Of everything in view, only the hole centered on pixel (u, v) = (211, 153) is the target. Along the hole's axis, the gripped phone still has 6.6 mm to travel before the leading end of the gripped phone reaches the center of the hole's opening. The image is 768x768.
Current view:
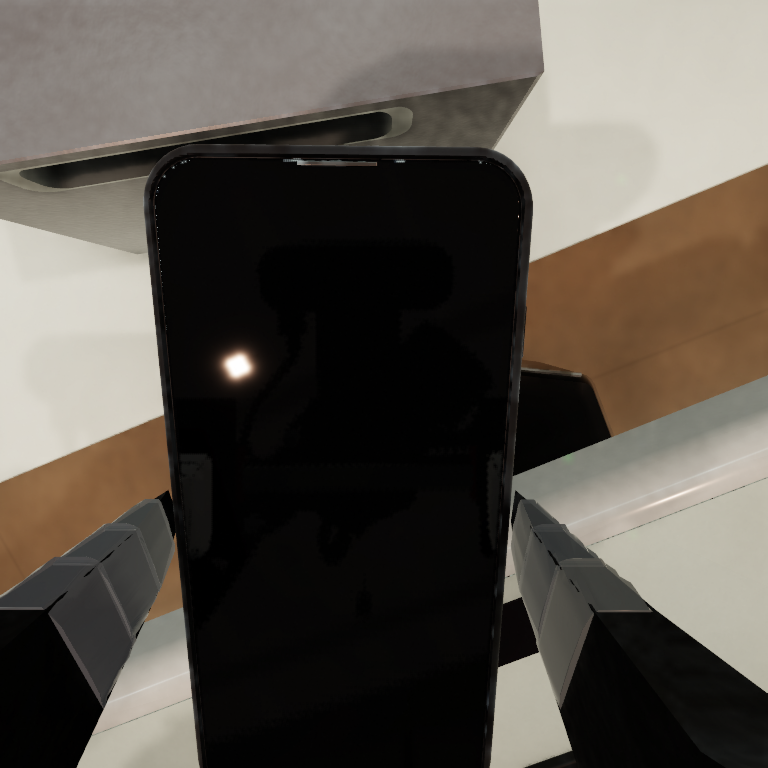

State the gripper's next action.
Tilt the gripped phone's back end 8 deg to the right and 5 deg toward the viewer, pivoting on its leading end. Shift the gripped phone 27.0 mm to the left and 13.5 mm away from the viewer. Then push it straight in.
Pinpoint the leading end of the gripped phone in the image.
[339, 149]
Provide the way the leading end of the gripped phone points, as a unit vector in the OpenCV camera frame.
[0.01, -0.98, -0.20]
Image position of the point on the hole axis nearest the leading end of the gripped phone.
[217, 183]
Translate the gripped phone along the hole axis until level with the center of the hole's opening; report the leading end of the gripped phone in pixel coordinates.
[334, 115]
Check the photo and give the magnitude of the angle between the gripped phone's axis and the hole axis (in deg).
10 deg
